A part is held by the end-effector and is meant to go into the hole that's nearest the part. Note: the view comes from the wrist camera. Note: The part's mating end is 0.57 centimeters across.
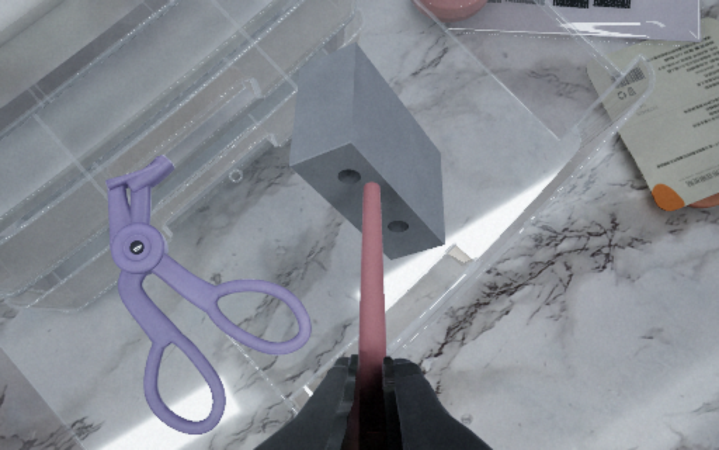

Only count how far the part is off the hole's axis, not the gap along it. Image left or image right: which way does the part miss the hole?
Image right
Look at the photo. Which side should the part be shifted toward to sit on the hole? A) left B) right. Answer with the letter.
A
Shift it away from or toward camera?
Away
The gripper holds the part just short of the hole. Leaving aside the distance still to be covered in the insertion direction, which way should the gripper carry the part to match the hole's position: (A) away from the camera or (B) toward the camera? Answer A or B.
A
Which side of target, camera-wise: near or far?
Near.
